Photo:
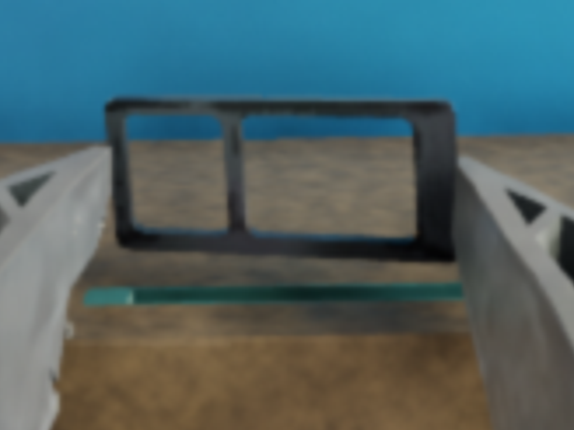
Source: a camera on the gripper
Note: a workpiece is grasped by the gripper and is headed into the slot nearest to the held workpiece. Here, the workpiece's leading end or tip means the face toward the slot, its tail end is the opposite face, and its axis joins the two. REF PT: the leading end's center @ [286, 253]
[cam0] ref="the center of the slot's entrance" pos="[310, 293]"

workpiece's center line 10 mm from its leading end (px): [284, 144]
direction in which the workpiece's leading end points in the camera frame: [0.01, 0.99, 0.12]
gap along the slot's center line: 3.9 mm
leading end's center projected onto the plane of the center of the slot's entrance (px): [287, 296]
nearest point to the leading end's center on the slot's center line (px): [310, 251]

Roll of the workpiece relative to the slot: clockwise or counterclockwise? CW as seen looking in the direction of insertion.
clockwise

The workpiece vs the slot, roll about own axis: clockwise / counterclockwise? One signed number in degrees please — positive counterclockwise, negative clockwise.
-8

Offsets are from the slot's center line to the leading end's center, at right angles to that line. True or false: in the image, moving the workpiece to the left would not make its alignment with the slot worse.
False

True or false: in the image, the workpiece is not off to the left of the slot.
False

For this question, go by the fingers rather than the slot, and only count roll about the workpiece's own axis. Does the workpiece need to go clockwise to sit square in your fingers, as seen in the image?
No

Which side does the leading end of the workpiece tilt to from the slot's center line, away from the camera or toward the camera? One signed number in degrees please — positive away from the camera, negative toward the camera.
-1
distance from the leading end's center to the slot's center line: 2.2 mm
